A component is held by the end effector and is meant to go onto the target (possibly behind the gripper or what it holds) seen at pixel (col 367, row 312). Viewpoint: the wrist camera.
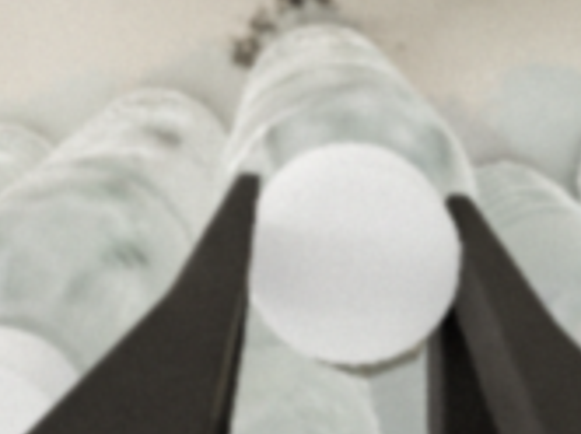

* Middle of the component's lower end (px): (348, 239)
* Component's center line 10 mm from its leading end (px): (353, 259)
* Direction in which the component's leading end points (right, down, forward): [-0.07, -0.13, 0.99]
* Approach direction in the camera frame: [-0.06, -0.16, 0.98]
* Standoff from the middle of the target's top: 4.5 mm
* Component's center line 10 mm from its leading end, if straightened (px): (352, 262)
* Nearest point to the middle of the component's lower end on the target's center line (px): (370, 324)
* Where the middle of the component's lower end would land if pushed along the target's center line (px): (346, 229)

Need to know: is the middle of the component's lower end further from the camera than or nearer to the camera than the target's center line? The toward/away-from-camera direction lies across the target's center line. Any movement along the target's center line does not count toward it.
Nearer

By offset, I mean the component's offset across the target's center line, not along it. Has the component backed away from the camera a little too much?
No
